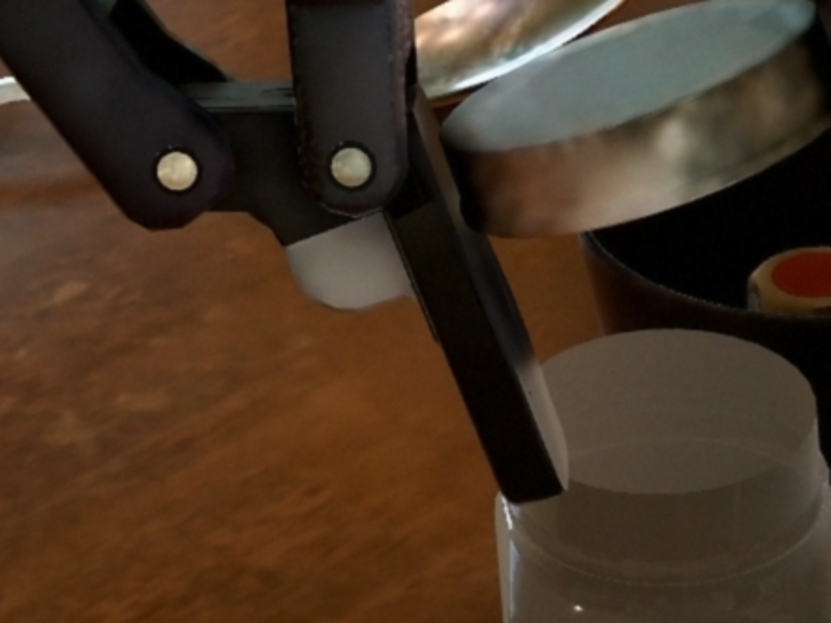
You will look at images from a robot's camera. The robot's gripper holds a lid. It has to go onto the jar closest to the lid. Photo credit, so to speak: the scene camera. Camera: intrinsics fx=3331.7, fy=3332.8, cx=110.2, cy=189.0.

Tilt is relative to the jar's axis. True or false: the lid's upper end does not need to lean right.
false
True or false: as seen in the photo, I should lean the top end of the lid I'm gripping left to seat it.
False
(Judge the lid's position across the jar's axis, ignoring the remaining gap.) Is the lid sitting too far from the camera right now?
No
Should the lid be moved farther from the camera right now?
Yes
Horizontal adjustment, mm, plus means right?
-1 mm
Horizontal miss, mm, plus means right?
1 mm
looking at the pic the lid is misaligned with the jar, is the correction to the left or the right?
to the left
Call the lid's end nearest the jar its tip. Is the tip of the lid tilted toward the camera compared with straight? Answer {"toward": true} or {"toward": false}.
{"toward": true}
